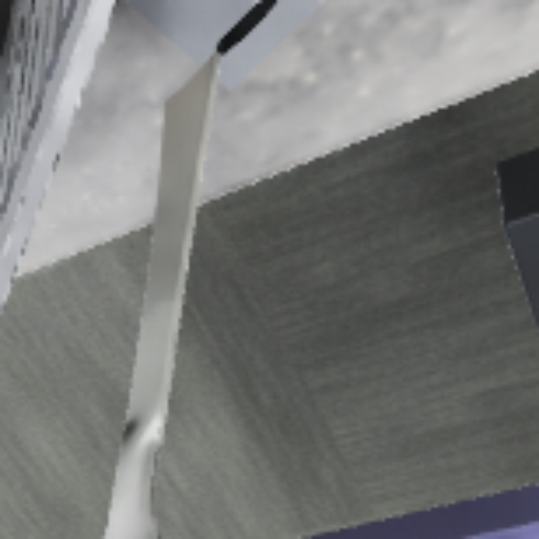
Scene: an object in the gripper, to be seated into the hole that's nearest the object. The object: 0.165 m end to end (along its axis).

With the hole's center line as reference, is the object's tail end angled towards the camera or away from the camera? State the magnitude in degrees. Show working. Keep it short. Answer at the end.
If it were straight, the object would be seen about 32° from end-on
It's seen about 33° from end-on
Its tail end leans 33 - 32 = 1° away from the camera, so its leading end points towards the camera
Answer: 1 degree away
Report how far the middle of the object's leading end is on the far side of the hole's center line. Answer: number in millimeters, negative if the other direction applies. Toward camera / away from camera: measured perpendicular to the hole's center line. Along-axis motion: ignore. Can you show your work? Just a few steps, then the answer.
Leading end at [192, 79], hole at [246, 25]
Gap along the axis ≈ 15.9 mm
Pushed straight in, it lands at [197, 32]
Its miss has a component of 6.6 px away from the camera
Scale that way ≈ 4.93 px/mm
Offset = 6.6 / 4.93 = 1.3 mm
Answer: 1.3
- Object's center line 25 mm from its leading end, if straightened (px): [185, 159]
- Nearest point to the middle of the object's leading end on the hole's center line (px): [243, 71]
